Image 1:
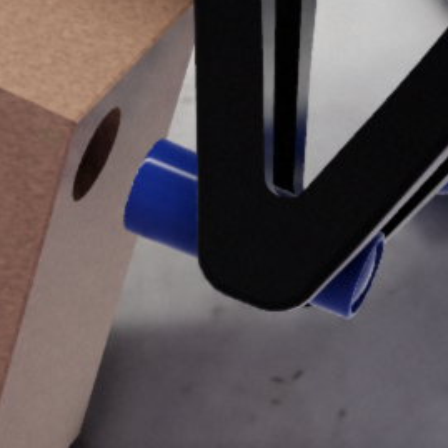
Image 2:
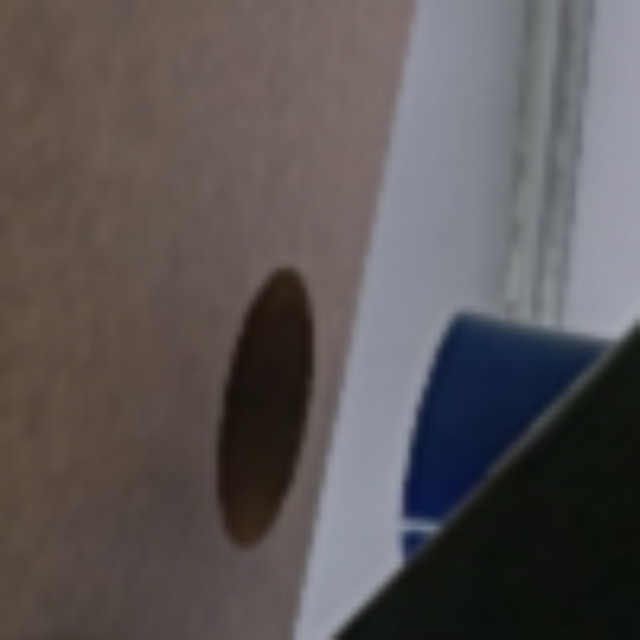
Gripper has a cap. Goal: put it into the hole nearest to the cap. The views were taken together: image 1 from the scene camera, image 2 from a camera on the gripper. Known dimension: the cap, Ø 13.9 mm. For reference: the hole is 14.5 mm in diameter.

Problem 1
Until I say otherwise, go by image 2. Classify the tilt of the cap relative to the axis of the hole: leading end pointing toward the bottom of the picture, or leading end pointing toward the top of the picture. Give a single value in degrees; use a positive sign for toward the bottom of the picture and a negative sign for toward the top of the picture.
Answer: -2.7
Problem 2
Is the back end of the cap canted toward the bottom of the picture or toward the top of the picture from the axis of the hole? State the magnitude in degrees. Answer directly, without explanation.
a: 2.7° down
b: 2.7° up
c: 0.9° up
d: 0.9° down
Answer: a
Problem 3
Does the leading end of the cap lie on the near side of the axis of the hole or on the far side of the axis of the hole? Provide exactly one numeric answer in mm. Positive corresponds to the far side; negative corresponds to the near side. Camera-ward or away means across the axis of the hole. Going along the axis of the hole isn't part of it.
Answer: 1.8
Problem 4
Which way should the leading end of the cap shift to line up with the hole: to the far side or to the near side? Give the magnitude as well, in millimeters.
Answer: 1.8 mm to the near side
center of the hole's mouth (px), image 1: (96, 154)
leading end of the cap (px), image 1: (144, 184)
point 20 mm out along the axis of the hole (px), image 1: (223, 212)
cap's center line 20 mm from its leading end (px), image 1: (274, 238)
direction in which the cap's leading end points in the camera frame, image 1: [-0.90, -0.36, 0.24]
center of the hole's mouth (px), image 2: (269, 408)
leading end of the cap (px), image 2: (438, 439)
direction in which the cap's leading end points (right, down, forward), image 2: [-0.98, -0.19, 0.06]
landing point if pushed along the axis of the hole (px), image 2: (279, 416)
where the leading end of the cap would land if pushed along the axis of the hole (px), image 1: (91, 159)
